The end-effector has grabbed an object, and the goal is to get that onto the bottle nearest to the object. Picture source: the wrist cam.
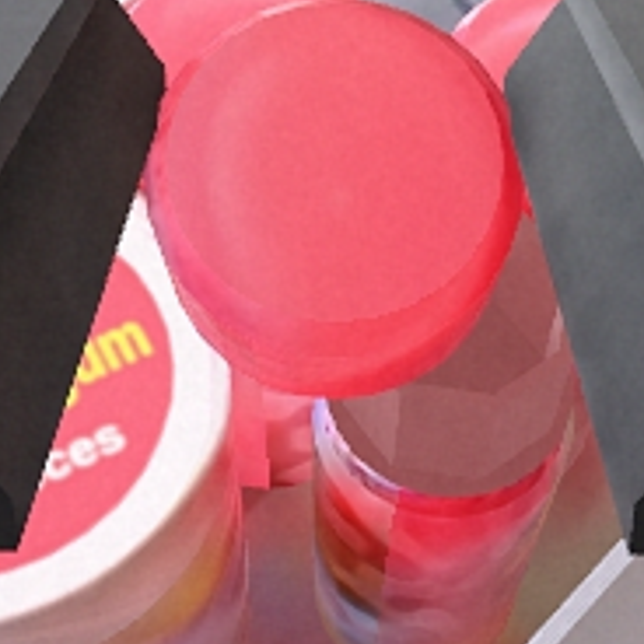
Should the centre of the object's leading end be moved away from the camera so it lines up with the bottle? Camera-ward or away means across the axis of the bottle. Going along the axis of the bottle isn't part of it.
Yes
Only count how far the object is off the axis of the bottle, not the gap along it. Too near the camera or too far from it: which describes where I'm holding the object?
Too near the camera.
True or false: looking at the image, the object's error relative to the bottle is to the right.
False
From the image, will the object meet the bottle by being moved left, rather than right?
No
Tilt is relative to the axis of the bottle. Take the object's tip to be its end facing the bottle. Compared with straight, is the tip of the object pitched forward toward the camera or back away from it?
The tip is pitched back away from the camera.
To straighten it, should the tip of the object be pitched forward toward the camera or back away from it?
The tip should be pitched forward toward the camera.
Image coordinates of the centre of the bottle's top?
(463, 298)
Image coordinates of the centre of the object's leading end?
(334, 235)
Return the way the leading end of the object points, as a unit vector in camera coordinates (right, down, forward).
[-0.05, 0.26, 0.96]
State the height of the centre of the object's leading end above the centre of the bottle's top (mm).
14.8
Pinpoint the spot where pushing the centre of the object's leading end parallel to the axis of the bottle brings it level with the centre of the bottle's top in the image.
(332, 315)
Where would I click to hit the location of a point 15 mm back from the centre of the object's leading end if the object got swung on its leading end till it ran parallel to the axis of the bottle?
(336, 135)
